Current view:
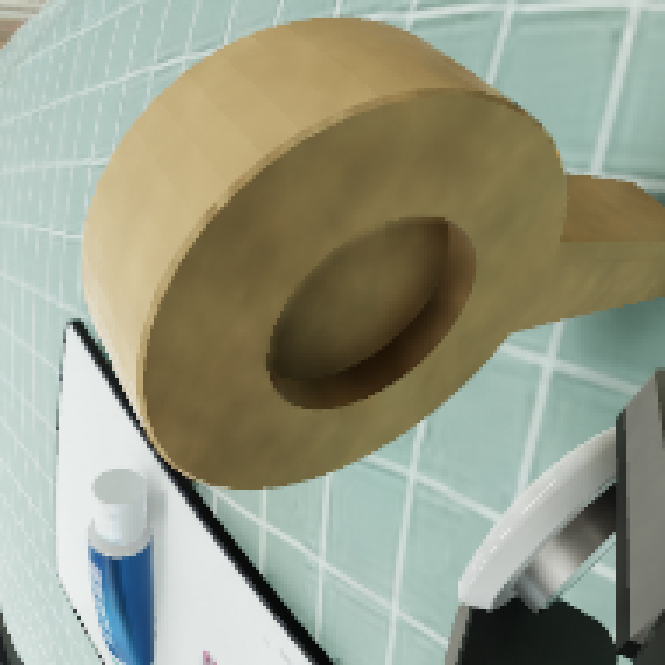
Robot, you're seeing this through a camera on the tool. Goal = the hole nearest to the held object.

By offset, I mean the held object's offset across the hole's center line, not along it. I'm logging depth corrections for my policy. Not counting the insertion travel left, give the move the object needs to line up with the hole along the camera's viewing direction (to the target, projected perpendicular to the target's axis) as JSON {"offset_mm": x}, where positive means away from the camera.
{"offset_mm": -3.9}
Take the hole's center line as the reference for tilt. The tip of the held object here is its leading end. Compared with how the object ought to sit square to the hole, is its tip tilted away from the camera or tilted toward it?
Toward it
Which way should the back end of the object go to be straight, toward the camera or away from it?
Toward the camera, by 5°.
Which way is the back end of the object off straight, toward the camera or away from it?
Away from the camera, by 5°.
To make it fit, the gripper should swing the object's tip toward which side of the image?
Right
